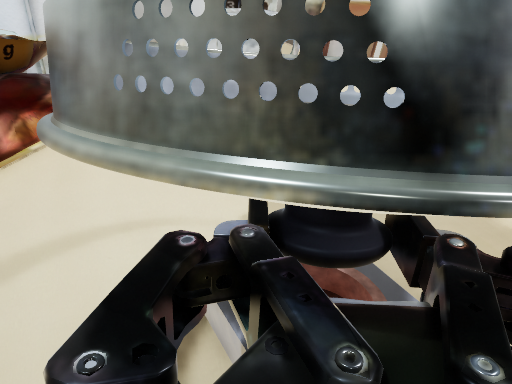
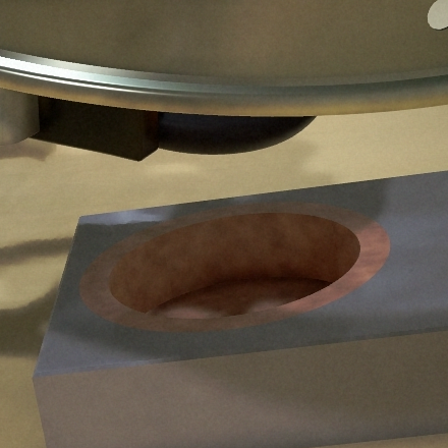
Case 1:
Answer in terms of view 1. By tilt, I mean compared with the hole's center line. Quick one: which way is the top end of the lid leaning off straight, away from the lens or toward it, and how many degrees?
Away from the lens, 14°
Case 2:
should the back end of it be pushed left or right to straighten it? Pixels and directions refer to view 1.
right
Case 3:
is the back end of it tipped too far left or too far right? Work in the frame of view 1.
left
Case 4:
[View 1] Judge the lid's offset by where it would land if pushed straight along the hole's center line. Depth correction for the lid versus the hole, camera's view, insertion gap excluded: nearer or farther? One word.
farther
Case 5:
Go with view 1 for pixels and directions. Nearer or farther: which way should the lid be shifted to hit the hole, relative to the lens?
Farther
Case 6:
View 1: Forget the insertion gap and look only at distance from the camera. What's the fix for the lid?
Move it away from the camera.
